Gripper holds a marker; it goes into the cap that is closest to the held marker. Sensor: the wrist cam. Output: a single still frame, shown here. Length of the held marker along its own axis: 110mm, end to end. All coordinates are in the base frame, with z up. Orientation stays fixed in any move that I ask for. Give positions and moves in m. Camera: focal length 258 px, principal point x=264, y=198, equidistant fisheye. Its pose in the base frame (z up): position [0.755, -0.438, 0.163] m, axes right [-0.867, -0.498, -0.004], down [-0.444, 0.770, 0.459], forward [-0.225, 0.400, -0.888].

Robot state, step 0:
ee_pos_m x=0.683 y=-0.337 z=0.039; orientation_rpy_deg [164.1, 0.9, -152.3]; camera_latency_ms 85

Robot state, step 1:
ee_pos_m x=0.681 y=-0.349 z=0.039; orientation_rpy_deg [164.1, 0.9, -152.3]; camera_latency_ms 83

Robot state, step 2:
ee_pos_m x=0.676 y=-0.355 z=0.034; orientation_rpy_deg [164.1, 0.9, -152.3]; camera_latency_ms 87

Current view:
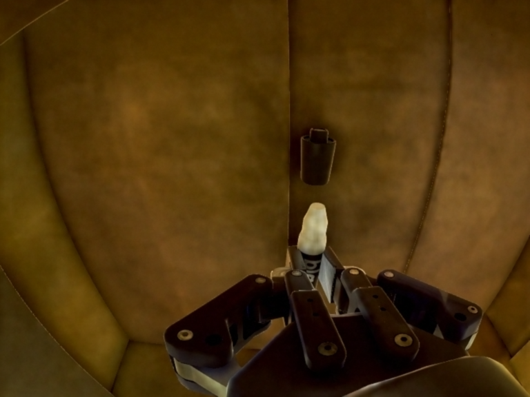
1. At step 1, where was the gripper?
x=0.681 y=-0.349 z=0.039

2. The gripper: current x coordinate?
0.676 m

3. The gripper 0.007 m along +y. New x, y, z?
x=0.676 y=-0.348 z=0.034
